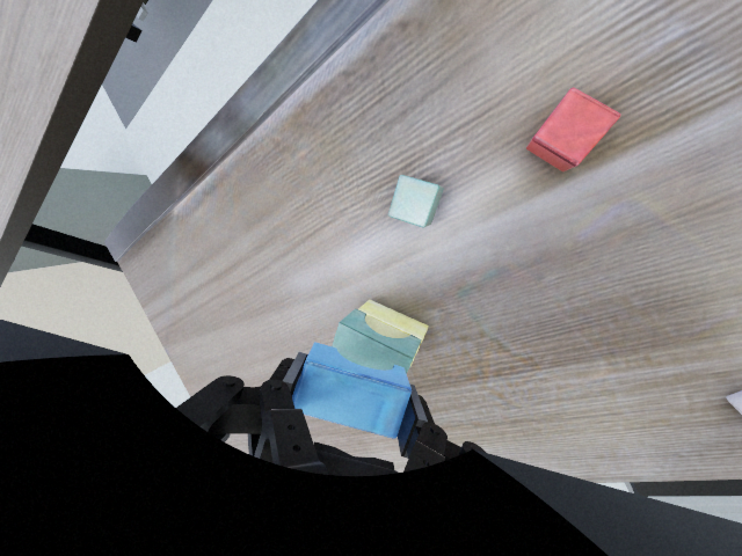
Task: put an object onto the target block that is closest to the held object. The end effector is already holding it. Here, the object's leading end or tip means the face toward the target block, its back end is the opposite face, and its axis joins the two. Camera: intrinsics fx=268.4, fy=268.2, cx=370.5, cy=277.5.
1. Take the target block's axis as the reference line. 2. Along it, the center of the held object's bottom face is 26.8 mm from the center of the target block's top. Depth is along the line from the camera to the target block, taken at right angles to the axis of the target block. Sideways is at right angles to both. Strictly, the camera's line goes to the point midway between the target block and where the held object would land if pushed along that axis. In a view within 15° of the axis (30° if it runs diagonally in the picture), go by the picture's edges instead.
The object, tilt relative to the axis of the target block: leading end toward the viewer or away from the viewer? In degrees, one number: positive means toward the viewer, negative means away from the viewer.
-23
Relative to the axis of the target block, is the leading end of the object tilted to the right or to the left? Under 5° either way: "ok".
Left
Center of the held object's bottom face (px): (353, 376)
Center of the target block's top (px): (368, 355)
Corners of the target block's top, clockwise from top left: (338, 321), (413, 358), (399, 390), (329, 352)
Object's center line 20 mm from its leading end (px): (352, 391)
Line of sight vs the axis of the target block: 38°
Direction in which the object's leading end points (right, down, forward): [-0.05, -0.08, 1.00]
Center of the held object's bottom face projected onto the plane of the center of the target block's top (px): (368, 355)
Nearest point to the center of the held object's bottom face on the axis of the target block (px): (352, 376)
